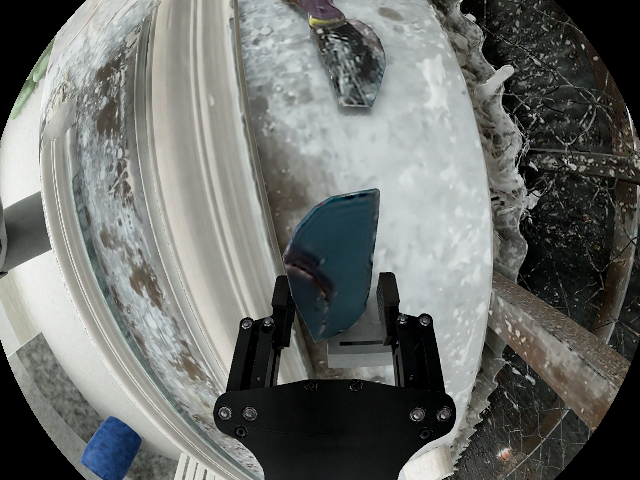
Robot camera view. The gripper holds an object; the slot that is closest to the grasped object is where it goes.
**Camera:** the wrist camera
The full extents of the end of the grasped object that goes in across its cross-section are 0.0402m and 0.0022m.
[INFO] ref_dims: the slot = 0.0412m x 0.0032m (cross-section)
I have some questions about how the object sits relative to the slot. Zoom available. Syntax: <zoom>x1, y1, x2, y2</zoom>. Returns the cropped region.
<zoom>230, 140, 490, 400</zoom>
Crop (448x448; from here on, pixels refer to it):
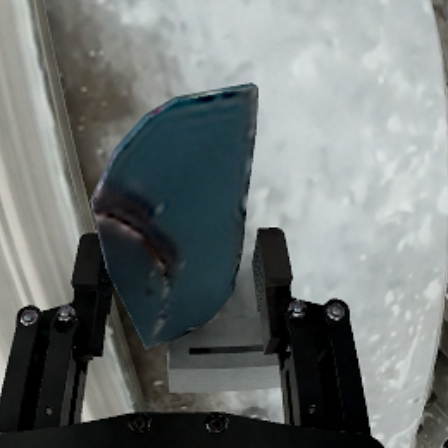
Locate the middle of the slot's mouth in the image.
[238, 349]
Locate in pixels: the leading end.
[186, 332]
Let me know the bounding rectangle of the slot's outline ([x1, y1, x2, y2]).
[188, 343, 287, 354]
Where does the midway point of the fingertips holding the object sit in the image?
[182, 260]
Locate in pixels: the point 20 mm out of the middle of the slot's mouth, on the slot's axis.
[245, 329]
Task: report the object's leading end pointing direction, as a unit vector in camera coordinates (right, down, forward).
[0.06, 0.75, 0.66]
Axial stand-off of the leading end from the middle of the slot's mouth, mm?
1 mm
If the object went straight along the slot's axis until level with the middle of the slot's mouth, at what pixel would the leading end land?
[186, 334]
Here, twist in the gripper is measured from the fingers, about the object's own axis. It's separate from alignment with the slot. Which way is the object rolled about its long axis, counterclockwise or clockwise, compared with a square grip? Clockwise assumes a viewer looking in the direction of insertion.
counterclockwise
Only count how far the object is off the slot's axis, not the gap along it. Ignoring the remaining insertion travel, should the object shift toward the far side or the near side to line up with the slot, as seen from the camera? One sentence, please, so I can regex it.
It should shift toward the near side.
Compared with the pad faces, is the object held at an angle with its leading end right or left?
left
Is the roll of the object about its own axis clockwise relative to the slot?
no
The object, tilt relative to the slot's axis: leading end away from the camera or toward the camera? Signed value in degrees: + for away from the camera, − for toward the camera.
-0.9
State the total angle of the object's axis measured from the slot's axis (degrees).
0.9 deg
